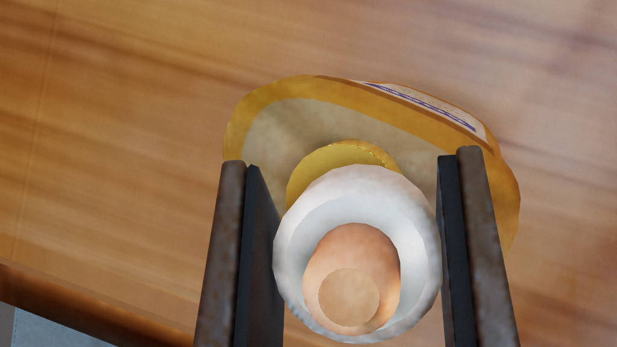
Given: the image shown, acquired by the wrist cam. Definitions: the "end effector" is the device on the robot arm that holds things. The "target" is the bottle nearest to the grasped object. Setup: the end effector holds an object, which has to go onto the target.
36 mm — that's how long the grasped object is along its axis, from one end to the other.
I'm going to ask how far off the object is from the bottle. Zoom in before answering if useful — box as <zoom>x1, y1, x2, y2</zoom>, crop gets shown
<zoom>240, 47, 540, 347</zoom>
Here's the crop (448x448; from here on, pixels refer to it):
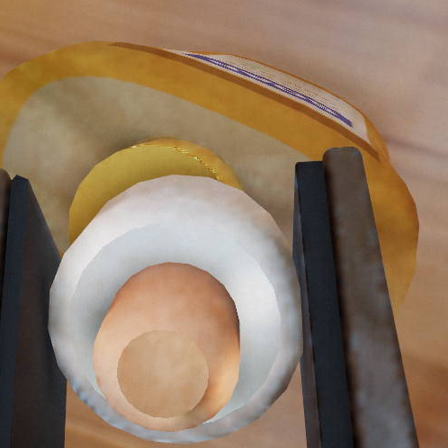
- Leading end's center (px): (182, 286)
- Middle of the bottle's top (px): (150, 231)
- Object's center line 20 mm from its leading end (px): (173, 328)
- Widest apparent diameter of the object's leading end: 228 px
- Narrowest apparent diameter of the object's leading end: 218 px
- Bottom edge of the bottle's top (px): (150, 316)
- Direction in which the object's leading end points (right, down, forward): [0.14, -0.15, 0.98]
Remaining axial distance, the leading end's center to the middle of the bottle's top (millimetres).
Hard to tell when looking along the axis: probably 1 to 16 mm. A look from the side would settle it.
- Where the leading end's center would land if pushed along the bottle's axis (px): (191, 274)
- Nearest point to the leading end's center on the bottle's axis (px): (138, 240)
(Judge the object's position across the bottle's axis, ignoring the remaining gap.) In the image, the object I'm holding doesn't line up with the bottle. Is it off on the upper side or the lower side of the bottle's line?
lower
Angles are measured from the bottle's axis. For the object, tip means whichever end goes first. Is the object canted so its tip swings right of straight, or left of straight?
Left
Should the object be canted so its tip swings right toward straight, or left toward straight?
Right
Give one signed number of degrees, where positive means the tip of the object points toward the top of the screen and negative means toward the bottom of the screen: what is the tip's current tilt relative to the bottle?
2
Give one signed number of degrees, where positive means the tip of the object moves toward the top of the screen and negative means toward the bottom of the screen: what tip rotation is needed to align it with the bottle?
-2
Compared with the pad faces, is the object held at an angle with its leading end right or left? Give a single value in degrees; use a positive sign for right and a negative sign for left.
0
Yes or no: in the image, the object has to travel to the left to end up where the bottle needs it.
Yes
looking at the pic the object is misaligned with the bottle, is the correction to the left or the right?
to the left
